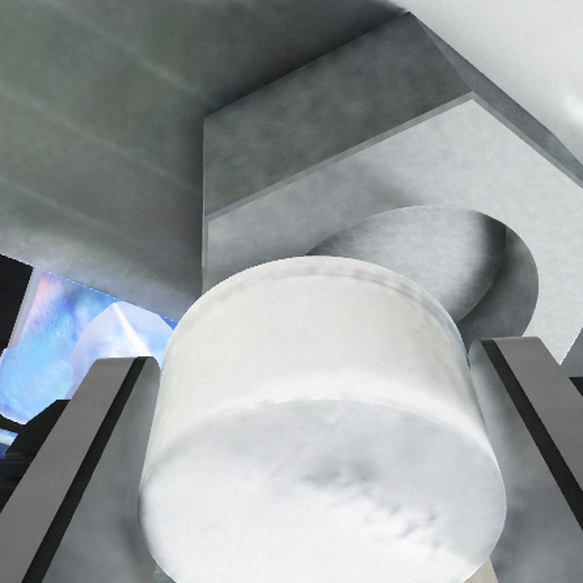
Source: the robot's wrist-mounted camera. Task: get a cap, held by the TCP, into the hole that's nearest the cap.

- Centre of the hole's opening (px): x=400, y=324
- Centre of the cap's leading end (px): x=312, y=388
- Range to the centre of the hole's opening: 9.7 cm
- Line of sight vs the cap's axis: 41°
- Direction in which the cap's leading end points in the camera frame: [0.04, -0.62, 0.78]
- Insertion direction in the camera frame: [-0.06, -0.71, 0.70]
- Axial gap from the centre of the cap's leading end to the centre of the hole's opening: 14.4 mm
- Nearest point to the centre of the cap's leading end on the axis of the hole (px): x=424, y=393
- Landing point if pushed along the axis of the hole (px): x=300, y=318
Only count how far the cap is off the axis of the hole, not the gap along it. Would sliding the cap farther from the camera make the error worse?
No
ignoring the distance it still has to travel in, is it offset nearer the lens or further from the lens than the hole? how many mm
nearer the lens, 6.6 mm
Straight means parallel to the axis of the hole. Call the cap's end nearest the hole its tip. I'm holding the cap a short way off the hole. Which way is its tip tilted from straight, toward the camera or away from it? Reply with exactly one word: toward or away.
away
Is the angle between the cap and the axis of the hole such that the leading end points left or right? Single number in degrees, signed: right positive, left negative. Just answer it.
4
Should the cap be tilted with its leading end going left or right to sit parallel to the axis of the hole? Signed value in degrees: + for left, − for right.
4
